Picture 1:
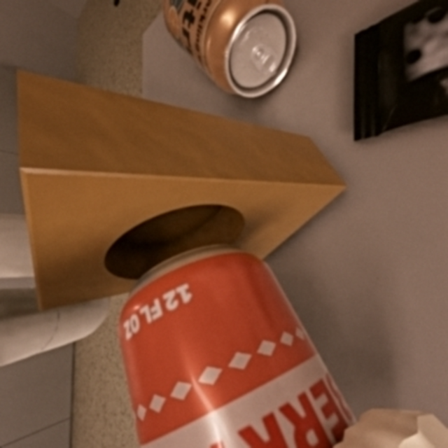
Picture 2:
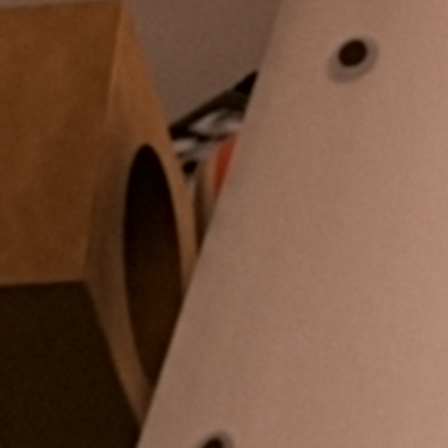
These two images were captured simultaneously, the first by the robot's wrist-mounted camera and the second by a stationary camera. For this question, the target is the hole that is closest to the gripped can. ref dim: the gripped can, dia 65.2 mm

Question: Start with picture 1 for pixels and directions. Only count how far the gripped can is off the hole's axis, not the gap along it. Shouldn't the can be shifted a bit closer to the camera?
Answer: No
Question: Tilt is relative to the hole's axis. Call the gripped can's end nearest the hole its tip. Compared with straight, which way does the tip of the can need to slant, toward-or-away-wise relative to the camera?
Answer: Toward the camera
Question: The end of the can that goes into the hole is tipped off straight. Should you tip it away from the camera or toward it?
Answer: toward
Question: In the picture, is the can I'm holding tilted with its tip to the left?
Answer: Yes
